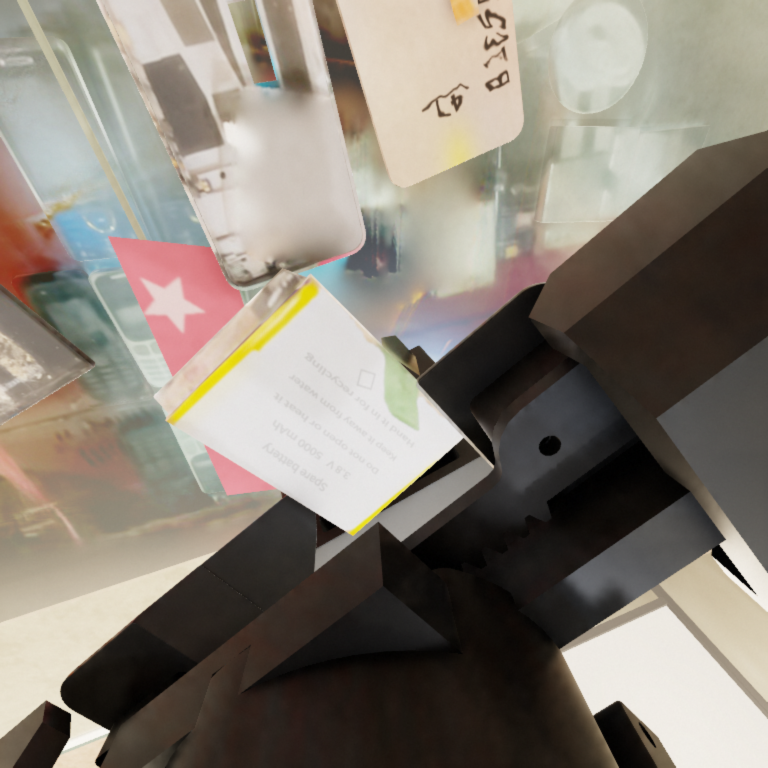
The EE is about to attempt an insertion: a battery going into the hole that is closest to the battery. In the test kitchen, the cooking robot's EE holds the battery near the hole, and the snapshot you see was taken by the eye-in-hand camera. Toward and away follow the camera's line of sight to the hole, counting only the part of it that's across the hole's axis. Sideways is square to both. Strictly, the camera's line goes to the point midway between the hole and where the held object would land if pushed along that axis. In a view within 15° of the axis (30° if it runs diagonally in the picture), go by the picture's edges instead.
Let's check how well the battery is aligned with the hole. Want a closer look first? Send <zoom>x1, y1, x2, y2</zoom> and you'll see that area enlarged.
<zoom>100, 220, 560, 680</zoom>
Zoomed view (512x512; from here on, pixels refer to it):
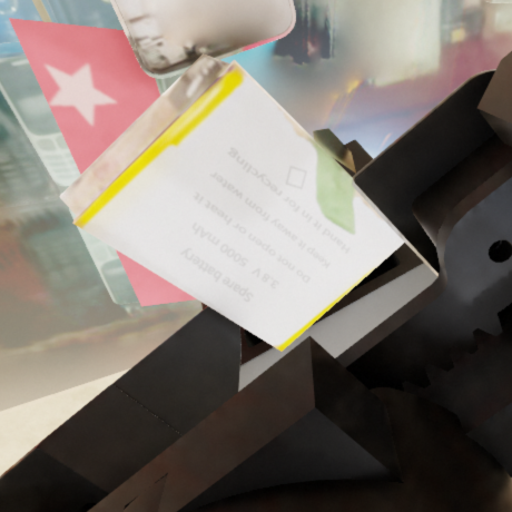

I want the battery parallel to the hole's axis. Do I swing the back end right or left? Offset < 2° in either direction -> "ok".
right

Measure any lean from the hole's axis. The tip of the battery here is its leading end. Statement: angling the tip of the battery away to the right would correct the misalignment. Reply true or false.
false

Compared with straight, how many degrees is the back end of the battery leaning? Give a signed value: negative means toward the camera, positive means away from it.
+7.9°

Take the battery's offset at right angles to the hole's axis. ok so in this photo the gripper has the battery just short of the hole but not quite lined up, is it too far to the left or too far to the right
too far to the right

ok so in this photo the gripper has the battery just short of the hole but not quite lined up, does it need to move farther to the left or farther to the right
farther to the left

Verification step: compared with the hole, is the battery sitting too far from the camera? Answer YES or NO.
NO

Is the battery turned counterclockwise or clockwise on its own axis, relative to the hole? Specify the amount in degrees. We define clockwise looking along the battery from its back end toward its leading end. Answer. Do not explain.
clockwise, 1.5°

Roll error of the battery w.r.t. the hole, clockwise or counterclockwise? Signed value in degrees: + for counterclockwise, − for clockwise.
-1.5

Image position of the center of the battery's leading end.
(343, 293)

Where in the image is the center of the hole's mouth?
(321, 297)

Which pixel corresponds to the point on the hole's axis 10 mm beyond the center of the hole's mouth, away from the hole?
(313, 282)

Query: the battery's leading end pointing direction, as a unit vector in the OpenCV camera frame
[0.63, 0.59, 0.50]

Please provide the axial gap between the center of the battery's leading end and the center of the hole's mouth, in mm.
11 mm

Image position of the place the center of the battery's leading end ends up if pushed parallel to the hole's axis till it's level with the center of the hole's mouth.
(352, 310)
